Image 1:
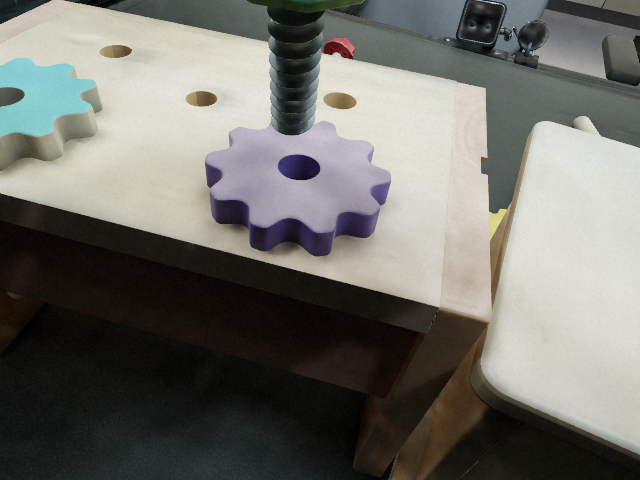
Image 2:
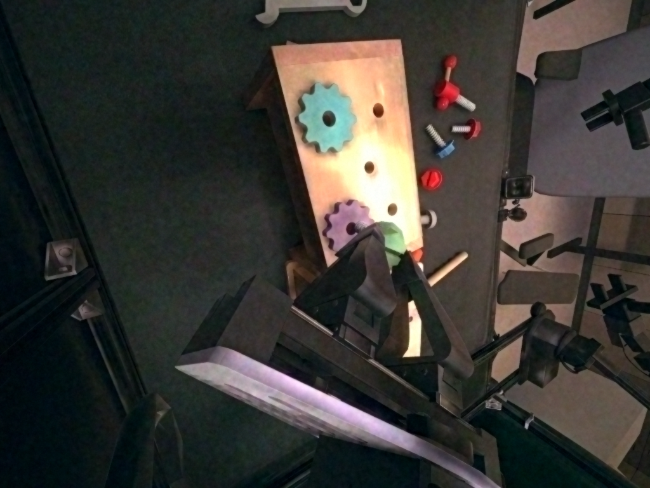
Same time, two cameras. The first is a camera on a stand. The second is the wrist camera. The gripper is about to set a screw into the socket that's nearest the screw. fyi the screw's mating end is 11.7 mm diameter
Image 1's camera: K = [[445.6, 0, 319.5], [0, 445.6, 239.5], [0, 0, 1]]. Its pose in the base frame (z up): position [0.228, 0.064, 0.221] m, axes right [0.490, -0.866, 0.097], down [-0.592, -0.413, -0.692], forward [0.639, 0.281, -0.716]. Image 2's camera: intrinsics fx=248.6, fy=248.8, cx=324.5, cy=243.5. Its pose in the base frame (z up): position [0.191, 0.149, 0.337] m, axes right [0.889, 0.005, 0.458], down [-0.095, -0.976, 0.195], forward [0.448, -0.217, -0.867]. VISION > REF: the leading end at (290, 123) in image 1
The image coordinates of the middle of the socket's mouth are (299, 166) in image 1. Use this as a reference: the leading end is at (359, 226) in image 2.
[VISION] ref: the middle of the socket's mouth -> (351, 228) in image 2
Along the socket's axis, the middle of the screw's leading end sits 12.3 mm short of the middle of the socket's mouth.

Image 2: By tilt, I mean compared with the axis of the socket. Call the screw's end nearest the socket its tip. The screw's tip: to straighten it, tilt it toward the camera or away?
Toward, by 13°.
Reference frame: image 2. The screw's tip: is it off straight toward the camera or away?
Away, by 13°.
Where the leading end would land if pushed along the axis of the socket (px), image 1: (288, 160)
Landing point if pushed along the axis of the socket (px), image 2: (352, 224)
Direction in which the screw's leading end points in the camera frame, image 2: [-0.20, -0.34, 0.92]
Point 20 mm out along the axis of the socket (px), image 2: (364, 232)
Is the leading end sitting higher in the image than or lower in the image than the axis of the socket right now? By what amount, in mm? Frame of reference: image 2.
3.9 mm higher
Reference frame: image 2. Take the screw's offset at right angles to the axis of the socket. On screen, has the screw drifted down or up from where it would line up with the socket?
Up
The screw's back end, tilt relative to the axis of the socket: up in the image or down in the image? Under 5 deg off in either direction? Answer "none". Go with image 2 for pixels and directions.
Down
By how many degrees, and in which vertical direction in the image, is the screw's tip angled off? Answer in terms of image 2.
11° up
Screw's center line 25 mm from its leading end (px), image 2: (370, 235)
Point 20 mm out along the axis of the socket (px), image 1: (304, 102)
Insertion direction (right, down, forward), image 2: [-0.46, -0.19, 0.87]
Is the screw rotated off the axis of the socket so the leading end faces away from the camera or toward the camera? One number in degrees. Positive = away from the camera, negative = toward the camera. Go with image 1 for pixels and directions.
17
